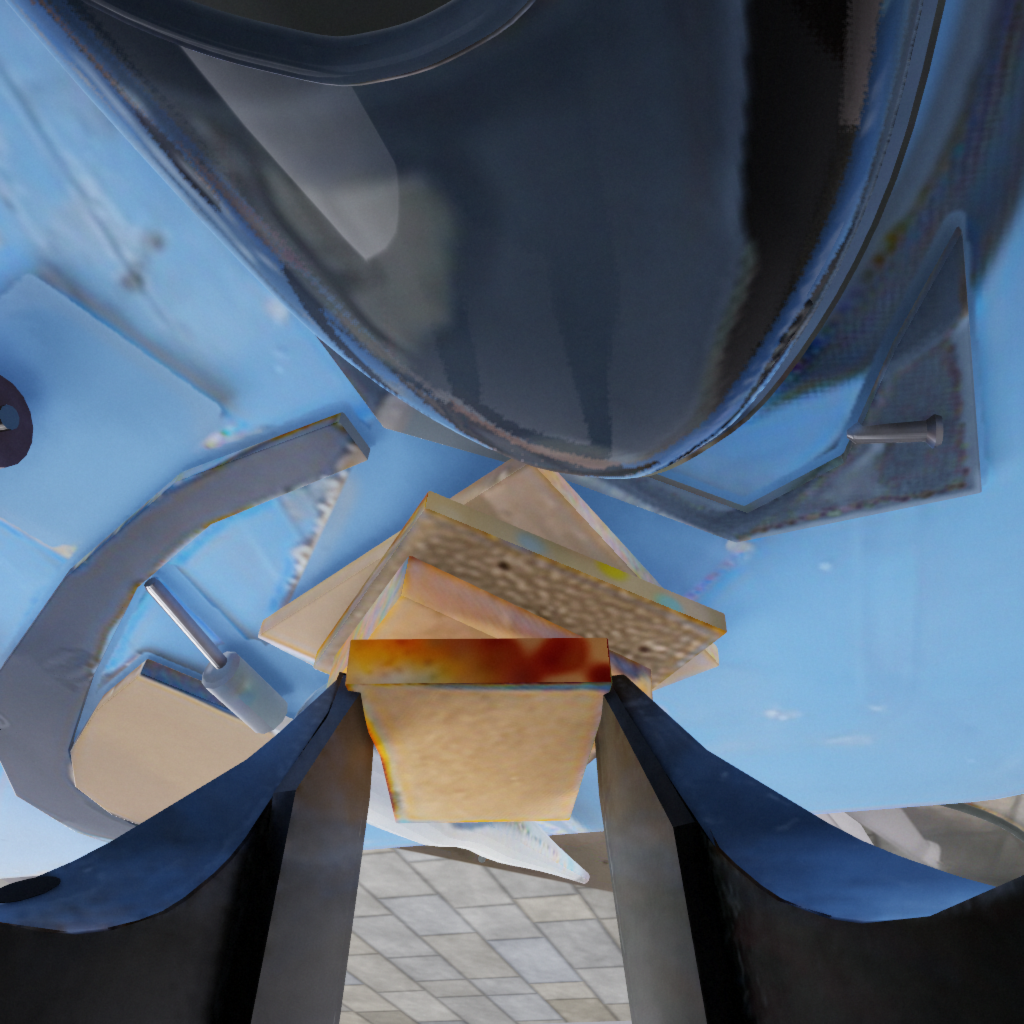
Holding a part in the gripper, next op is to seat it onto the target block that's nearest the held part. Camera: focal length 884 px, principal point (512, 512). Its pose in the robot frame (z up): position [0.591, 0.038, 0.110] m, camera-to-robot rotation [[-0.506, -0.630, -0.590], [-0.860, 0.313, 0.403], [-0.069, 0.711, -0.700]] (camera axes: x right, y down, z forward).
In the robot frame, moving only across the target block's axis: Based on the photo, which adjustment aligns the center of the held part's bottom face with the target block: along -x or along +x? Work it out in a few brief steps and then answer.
Move right ≈ 1.9 mm, along [-0.57, -0.82, 0.00]
Move farther from the camera ≈ 2.1 mm, along [-0.82, 0.57, 0.00]
x: 1.9 × -0.57 + 2.1 × -0.82 = -2.8 mm
Answer: -x
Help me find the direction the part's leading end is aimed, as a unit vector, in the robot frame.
[0.11, 0.04, -0.99]
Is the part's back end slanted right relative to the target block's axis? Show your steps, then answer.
Leading end at (481, 721)
10 mm back along its center line: (481, 774)
If it were straight, that would be at (475, 772)
The difference has a component of 5.5 px right
At about 5.88 px/mm, that's 5.5 / 5.88 = 0.9 mm
Its back end leans asin(0.9 / 10) = 5° that way, so its leading end points left
Answer: yes
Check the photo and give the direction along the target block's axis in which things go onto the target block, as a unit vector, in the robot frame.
[0.00, 0.00, -1.00]
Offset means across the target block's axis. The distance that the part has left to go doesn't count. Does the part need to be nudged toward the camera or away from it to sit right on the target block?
Away from it
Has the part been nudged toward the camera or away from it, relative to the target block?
Toward it
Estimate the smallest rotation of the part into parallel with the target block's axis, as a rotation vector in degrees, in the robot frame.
[-2, 6, 0]
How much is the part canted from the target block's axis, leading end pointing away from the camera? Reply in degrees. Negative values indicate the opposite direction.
-4
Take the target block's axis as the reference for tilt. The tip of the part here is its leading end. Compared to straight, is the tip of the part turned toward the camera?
Yes
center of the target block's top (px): (493, 700)
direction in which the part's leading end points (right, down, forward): [-0.02, -0.76, 0.65]
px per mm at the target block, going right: 5.4
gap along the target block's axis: 5.7 mm
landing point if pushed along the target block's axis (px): (484, 693)
